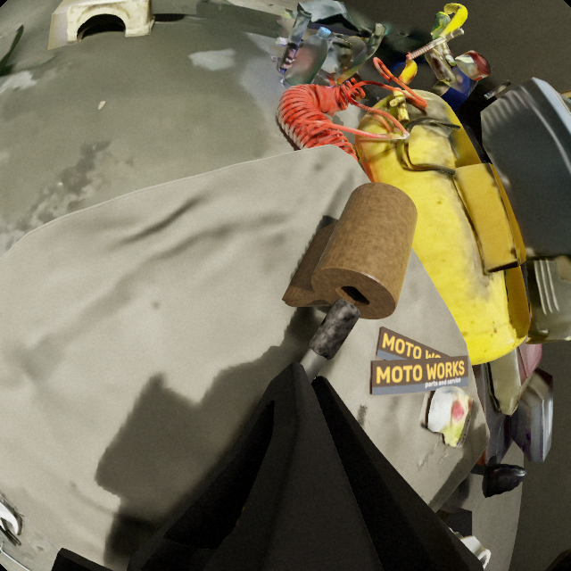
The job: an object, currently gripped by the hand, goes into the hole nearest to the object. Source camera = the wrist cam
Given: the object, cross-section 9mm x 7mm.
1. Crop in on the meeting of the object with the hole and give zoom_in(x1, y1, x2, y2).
zoom_in(260, 220, 430, 390)
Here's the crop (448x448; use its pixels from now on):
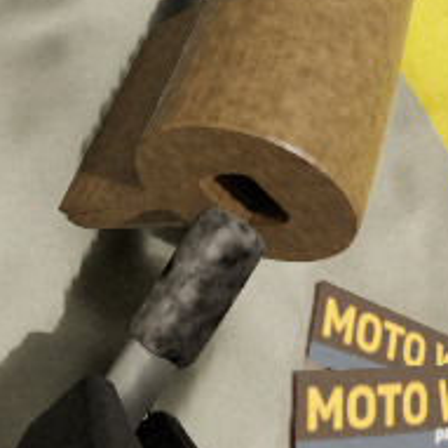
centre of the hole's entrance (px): (243, 201)
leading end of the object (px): (239, 221)
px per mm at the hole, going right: 7.2
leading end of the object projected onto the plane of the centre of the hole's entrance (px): (253, 184)

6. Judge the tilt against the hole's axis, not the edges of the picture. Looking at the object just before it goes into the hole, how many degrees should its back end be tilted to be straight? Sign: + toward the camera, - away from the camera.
+20°

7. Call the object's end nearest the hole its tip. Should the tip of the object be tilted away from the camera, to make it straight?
Yes

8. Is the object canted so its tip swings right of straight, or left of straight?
Right

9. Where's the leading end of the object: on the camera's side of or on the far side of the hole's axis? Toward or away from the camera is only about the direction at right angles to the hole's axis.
camera's side

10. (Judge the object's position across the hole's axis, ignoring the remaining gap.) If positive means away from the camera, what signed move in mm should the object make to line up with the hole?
+5.3 mm
